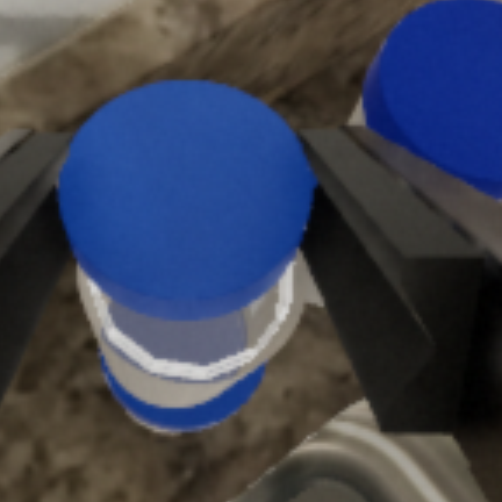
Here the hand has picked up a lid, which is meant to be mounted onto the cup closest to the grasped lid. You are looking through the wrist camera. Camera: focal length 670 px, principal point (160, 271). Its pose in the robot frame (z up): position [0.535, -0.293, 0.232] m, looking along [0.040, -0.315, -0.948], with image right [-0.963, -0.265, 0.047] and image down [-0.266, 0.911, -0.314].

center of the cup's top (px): (192, 271)
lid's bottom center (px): (184, 208)
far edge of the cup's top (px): (214, 179)
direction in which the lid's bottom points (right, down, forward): [0.03, 0.40, 0.92]
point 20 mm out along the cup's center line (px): (204, 232)
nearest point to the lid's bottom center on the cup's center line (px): (194, 265)
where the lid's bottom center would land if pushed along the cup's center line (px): (182, 215)

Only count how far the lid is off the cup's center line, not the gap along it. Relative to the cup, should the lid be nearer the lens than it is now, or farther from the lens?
Nearer

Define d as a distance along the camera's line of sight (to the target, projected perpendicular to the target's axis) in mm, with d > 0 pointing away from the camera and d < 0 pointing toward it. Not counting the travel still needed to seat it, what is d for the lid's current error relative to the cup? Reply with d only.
10.8

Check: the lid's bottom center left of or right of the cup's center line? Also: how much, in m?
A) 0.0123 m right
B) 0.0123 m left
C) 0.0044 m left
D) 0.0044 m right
C

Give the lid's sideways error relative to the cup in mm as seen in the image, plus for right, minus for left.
-4.4 mm

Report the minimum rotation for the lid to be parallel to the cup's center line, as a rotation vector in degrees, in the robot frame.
[-4, -6, 0]

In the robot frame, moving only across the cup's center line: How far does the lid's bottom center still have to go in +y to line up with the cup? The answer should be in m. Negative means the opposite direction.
0.0106

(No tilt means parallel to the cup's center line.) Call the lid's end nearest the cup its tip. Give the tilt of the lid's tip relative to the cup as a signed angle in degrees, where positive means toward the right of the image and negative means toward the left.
+5°

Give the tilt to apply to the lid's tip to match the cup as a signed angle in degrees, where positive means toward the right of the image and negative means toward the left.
-5°

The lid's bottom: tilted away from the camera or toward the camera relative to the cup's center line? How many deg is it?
toward, 4°

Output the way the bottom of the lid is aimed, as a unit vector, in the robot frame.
[-0.10, 0.07, -0.99]
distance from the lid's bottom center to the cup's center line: 0.0117 m
